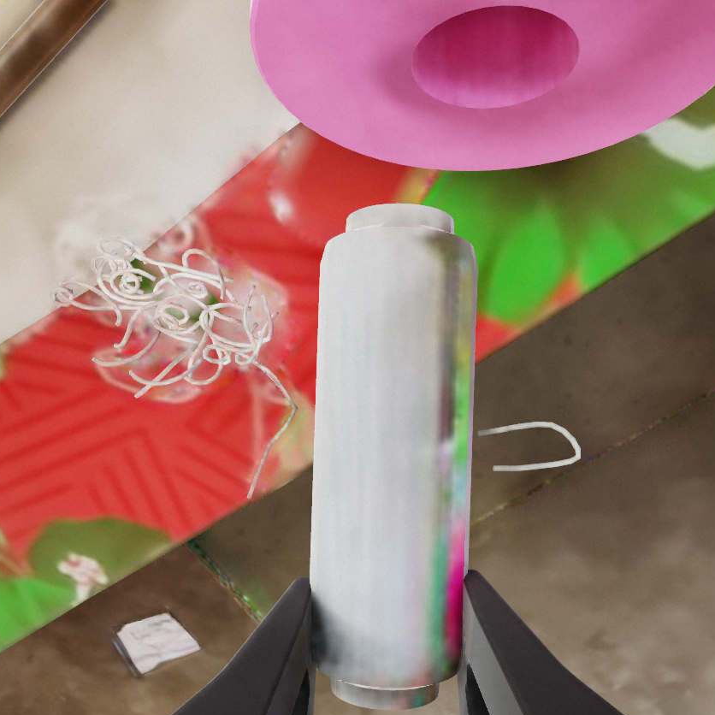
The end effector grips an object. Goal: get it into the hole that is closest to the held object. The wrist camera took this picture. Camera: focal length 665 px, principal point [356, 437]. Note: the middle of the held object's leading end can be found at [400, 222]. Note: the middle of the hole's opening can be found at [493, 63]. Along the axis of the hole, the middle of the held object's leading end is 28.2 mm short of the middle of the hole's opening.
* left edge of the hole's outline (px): [410, 67]
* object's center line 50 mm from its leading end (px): [390, 526]
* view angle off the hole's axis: 57.7°
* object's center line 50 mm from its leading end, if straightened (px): [391, 527]
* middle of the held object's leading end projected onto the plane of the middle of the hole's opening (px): [404, 56]
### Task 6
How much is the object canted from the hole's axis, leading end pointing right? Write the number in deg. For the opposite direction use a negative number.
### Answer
+0.5
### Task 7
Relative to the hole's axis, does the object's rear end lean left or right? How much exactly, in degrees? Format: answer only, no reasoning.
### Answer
left, 0.5°
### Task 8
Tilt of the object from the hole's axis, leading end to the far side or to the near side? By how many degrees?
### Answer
near side, 2.8°
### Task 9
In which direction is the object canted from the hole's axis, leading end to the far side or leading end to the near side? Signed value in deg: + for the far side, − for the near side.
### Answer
-2.8
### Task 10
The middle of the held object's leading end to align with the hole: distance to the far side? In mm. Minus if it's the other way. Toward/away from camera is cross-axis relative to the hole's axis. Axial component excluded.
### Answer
+2.9
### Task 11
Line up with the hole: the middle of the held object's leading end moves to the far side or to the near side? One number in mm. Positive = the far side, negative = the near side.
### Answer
+2.9
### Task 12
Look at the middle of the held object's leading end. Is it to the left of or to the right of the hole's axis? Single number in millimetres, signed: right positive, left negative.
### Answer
-14.8
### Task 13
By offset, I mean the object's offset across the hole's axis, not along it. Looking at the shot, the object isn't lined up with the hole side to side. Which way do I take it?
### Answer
Right
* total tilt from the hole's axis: 2.8°
